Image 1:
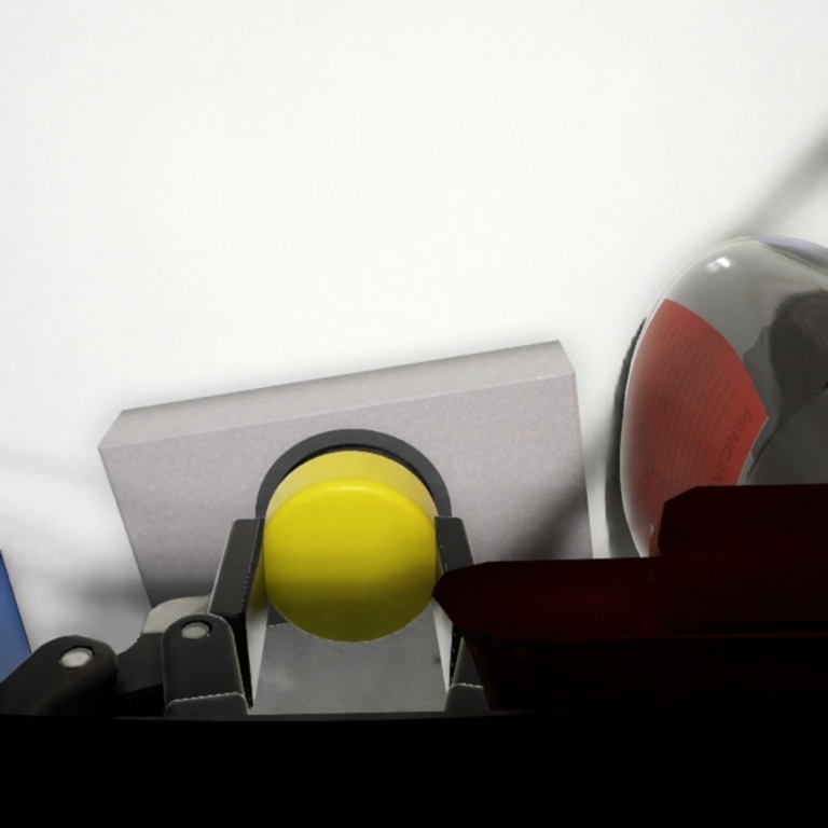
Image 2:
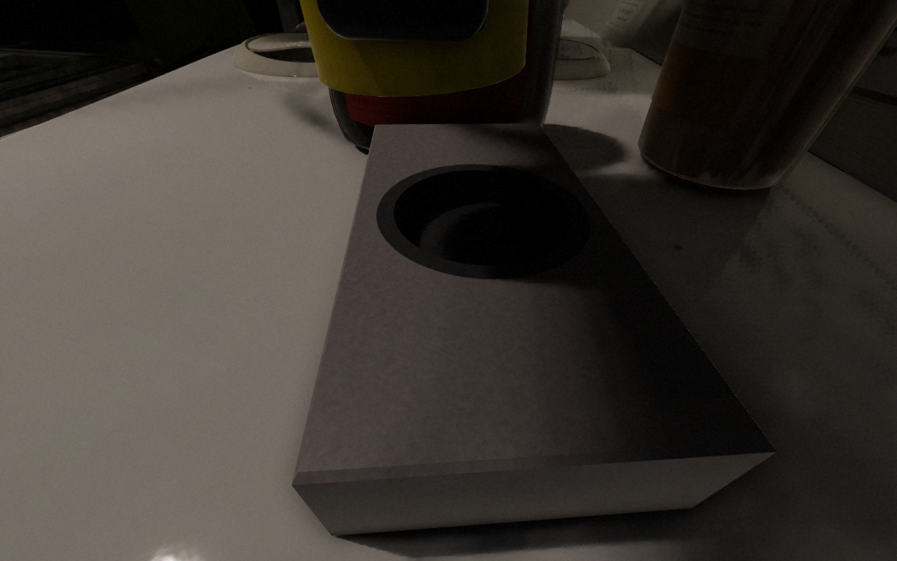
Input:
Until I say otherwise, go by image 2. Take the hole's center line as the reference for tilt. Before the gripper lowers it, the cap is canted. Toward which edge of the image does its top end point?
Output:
Left

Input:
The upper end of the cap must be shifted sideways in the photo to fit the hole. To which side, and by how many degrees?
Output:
Right, 4°

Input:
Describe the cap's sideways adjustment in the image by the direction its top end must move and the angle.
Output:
Right, 4°

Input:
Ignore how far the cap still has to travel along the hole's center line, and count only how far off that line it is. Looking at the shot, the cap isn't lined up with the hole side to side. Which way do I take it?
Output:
Right

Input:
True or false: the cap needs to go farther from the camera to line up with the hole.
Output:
False

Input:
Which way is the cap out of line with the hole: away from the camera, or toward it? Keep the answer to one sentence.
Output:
It is out of line away from the camera.
